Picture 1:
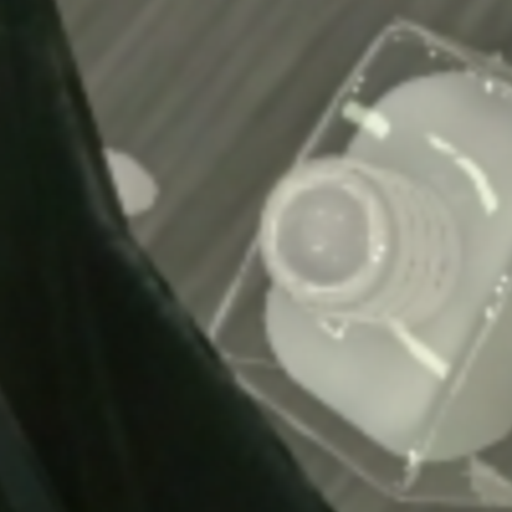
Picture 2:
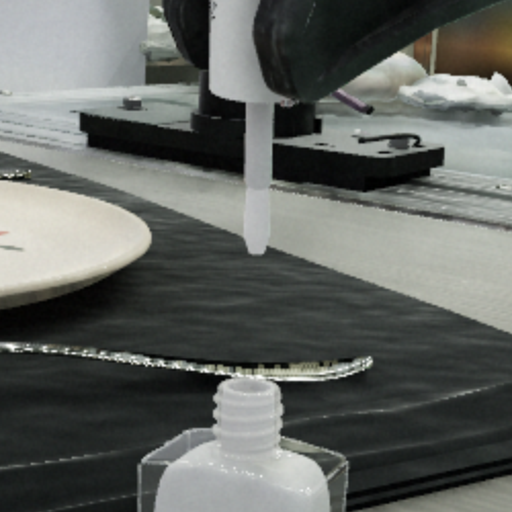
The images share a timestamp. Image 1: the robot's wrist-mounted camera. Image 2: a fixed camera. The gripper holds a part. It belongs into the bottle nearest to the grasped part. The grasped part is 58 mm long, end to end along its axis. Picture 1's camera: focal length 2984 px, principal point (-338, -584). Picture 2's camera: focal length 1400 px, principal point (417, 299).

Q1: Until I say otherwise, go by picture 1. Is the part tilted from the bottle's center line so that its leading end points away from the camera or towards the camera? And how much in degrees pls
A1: towards, 8°
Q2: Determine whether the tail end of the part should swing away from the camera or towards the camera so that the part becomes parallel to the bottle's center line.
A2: towards
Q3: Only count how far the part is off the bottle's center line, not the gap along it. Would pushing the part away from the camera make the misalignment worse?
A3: Yes
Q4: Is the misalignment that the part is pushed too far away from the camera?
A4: Yes
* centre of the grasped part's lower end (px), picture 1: (144, 193)
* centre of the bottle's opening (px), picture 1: (320, 233)
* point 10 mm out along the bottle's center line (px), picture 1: (261, 219)
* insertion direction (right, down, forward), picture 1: [0.59, 0.31, 0.74]
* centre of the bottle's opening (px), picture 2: (249, 385)
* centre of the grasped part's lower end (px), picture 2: (256, 252)
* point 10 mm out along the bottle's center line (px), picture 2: (252, 329)
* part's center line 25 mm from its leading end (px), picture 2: (259, 104)
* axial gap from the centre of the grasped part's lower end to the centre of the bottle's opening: 24 mm
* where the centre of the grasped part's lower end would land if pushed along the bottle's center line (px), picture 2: (249, 389)
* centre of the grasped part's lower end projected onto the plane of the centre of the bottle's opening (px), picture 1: (294, 230)
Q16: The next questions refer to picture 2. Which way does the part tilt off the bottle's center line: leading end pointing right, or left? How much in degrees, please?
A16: right, 1°
